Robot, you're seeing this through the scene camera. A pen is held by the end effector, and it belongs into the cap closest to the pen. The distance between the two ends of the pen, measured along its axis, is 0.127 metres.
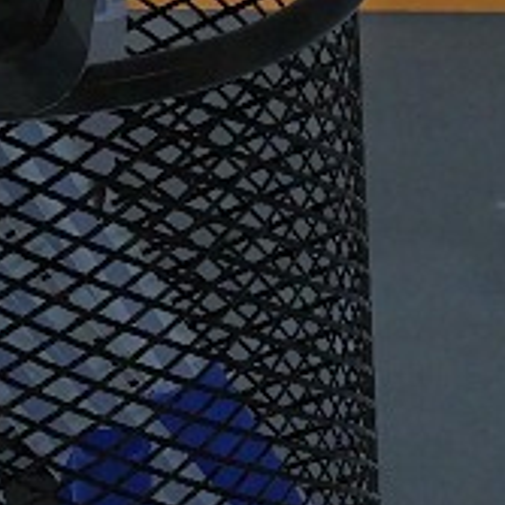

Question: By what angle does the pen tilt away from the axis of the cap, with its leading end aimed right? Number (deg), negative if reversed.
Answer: -1
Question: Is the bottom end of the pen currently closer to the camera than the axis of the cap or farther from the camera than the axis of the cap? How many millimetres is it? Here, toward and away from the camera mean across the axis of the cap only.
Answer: Farther, 5 mm
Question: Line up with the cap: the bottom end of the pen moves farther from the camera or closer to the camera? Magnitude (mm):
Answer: Closer, 5 mm
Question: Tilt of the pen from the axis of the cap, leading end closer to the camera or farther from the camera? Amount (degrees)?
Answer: Closer, 2°
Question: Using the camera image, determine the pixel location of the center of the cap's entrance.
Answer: [111, 444]
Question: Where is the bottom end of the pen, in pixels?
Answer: [98, 219]
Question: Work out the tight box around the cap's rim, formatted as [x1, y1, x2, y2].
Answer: [79, 429, 143, 459]
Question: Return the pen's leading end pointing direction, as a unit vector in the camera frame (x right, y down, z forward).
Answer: [0.00, 0.87, 0.49]
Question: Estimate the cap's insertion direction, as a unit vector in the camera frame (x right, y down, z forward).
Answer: [0.02, 0.86, 0.51]
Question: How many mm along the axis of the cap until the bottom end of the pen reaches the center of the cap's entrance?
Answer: 26 mm
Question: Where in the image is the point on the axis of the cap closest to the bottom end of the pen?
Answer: [103, 239]
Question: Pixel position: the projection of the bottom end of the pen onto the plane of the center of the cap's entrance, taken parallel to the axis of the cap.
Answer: [106, 423]
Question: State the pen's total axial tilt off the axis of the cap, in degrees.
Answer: 2°
